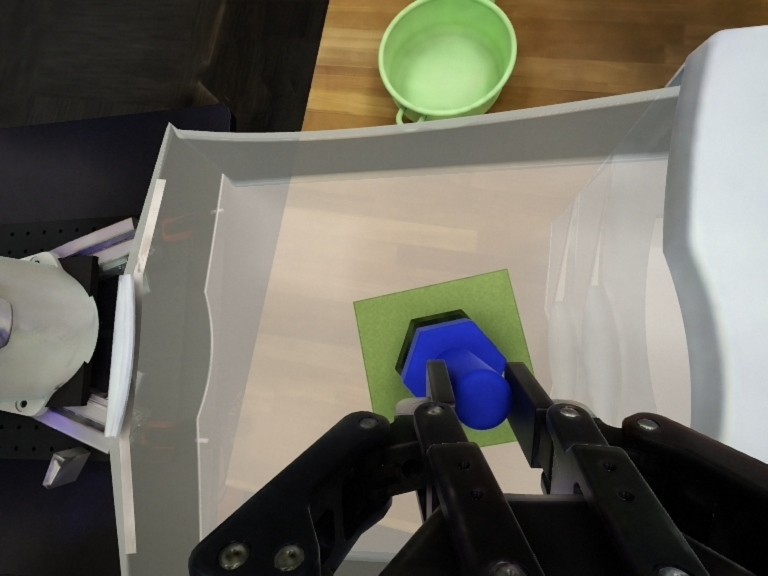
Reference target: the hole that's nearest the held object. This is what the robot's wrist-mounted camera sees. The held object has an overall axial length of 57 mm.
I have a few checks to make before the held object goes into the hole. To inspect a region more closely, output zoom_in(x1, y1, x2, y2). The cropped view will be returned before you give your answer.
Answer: zoom_in(310, 250, 530, 470)
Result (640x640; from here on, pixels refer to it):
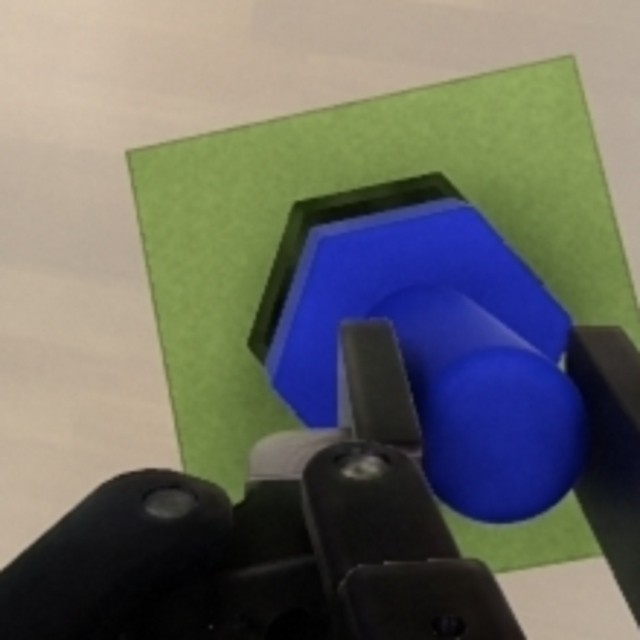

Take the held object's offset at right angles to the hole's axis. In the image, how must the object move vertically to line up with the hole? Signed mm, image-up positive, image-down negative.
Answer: +3.0 mm

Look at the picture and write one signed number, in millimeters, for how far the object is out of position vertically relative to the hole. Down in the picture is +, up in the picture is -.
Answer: +3.0 mm

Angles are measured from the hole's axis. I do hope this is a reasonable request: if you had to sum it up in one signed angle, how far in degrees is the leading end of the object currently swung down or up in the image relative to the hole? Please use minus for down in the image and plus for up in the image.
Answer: +12°

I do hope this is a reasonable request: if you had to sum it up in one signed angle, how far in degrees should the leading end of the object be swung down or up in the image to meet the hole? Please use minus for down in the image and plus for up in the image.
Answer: -12°

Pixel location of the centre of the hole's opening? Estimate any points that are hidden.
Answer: [394, 317]

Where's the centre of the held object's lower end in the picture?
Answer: [406, 335]

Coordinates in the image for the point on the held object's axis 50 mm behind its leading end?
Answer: [492, 425]

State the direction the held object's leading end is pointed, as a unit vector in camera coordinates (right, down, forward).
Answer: [-0.06, -0.05, 1.00]

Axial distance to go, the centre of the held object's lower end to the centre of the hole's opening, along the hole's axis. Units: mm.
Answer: Unclear from nearly end-on: roughly 0 to 16 mm. A look from the side would help.

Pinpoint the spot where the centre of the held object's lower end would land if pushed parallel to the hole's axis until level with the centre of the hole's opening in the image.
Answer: [406, 334]

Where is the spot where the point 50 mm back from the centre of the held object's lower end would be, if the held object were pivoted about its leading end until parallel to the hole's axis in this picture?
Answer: [408, 344]
